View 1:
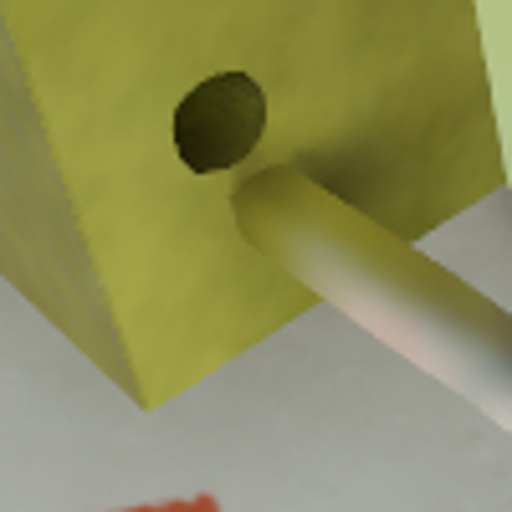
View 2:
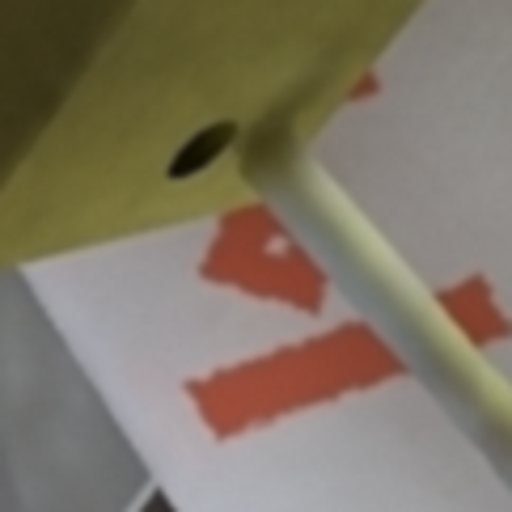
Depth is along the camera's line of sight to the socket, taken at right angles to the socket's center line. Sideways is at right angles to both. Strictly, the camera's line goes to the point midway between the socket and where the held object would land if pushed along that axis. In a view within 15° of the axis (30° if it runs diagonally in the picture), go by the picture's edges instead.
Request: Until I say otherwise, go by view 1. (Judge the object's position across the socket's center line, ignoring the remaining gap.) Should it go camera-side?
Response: Yes.
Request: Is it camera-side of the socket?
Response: No.
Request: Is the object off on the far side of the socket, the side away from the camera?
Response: Yes
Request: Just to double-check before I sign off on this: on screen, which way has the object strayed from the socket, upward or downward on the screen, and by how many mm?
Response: Downward, 2.9 mm
